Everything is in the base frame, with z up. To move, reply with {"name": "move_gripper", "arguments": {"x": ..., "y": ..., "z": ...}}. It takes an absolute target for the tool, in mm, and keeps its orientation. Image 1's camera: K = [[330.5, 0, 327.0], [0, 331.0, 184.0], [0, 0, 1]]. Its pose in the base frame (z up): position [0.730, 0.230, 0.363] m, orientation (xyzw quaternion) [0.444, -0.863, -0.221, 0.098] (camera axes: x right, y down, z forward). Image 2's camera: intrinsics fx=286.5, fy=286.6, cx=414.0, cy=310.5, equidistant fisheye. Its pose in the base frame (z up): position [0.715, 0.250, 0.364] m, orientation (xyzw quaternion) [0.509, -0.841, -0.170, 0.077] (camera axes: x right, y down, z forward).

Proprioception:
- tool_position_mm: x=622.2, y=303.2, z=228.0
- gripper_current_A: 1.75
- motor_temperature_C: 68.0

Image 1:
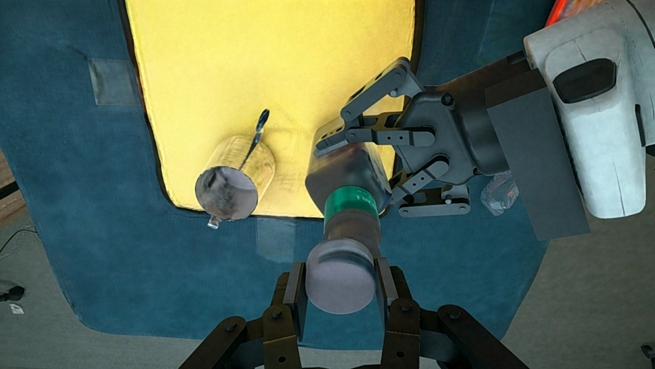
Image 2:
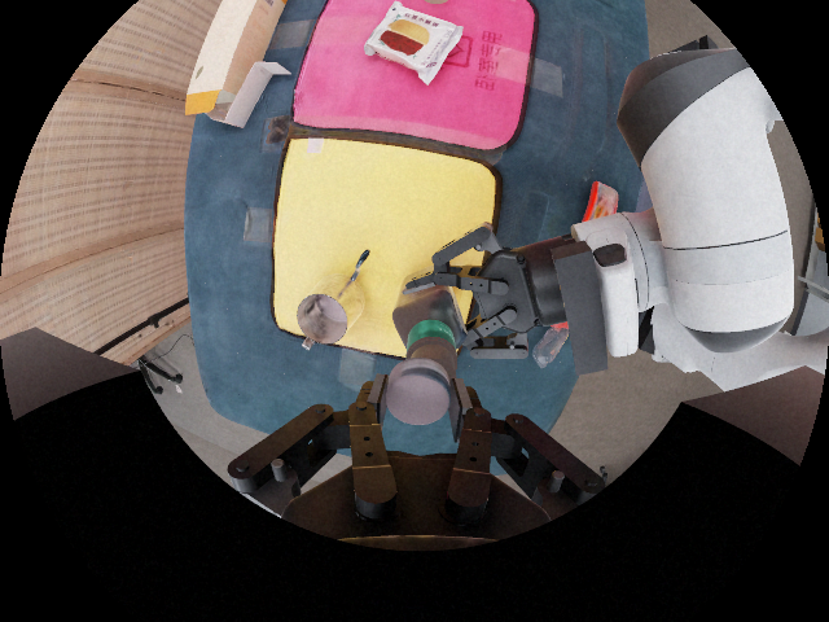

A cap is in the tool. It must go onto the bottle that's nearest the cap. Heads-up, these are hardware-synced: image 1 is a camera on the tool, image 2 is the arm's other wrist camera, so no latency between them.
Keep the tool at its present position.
{"name": "move_gripper", "arguments": {"x": 622.2, "y": 303.2, "z": 228.0}}

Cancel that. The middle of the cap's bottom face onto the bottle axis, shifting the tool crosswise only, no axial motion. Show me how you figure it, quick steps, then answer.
Now at x=622.2, y=303.2, z=228.0
Move by x=-3.1, y=-8.4, z=0.0
x: 622.2 - 3.1 = 619.1
y: 303.2 - 8.4 = 294.8
z: 228.0 + 0.0 = 228.0
Answer: {"name": "move_gripper", "arguments": {"x": 619.1, "y": 294.8, "z": 228.0}}
